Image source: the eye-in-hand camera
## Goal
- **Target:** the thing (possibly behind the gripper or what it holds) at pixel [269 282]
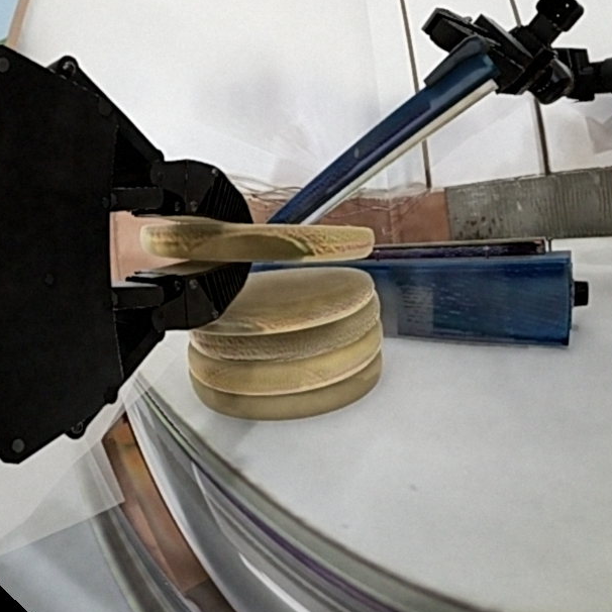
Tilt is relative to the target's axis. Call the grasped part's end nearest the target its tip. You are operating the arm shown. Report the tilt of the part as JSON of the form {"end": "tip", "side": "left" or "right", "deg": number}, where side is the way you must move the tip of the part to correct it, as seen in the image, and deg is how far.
{"end": "tip", "side": "right", "deg": 7}
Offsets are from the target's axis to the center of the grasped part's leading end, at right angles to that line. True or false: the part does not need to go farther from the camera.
False
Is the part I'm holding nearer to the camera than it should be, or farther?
It's nearer than it should be.
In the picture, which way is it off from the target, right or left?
left
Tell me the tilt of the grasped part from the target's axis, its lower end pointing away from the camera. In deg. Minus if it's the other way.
0
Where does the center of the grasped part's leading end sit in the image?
(254, 252)
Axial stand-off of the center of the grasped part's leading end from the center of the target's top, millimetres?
24.6 mm
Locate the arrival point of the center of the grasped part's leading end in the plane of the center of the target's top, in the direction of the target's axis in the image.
(259, 290)
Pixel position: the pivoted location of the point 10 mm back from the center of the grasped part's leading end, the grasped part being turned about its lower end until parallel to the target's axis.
(252, 237)
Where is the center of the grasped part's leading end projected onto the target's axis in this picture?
(265, 249)
